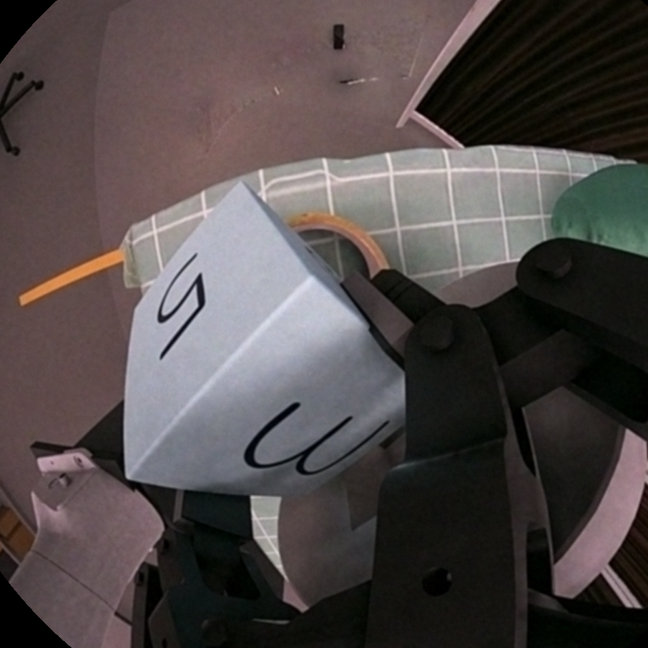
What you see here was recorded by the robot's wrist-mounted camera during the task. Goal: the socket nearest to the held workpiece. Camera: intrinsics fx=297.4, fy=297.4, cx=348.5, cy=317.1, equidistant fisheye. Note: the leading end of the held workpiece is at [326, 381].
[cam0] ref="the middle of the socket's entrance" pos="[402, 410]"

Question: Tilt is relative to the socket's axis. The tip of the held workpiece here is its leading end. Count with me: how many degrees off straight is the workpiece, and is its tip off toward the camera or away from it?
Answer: 33.7 degrees, away from the camera.

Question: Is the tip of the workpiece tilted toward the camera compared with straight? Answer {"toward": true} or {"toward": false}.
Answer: {"toward": false}

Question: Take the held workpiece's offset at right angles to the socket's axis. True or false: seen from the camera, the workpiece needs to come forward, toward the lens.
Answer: True

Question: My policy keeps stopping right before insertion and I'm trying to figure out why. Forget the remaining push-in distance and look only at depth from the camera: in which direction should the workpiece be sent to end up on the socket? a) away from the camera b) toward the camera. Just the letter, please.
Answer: b

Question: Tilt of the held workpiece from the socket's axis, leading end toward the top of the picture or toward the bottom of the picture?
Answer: Up

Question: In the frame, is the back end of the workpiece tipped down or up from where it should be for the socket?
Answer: down

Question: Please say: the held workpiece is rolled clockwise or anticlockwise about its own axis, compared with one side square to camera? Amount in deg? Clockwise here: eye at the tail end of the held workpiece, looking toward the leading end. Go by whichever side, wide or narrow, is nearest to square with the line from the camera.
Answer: 27.5° clockwise

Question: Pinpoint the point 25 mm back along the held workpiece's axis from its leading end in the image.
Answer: [285, 360]

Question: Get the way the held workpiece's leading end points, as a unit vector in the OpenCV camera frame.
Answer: [0.51, 0.45, 0.73]

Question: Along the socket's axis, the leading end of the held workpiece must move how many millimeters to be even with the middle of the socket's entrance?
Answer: 25.1 mm

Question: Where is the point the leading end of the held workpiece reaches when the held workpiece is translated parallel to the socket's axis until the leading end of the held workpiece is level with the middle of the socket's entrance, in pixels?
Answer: [369, 415]

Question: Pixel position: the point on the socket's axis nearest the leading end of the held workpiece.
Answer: [355, 371]
